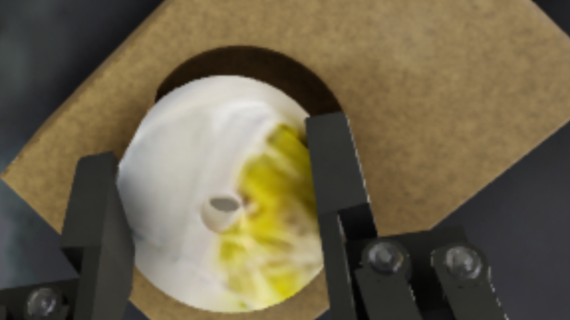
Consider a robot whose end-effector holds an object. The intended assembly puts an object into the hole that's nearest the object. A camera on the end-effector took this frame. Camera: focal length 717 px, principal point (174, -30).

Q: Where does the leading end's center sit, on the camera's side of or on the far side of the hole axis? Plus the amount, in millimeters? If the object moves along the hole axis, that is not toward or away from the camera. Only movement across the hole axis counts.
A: 6 mm to the far side
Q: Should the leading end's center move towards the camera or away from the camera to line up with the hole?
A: towards
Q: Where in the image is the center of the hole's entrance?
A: (244, 143)
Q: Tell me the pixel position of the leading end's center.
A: (230, 169)
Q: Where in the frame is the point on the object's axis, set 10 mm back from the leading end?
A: (226, 192)
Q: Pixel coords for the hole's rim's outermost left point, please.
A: (144, 124)
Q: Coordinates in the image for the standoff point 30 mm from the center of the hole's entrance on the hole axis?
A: (233, 222)
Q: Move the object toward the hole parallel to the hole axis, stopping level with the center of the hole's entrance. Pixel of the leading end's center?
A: (231, 166)
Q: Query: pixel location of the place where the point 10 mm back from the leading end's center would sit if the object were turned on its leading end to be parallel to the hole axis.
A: (226, 193)
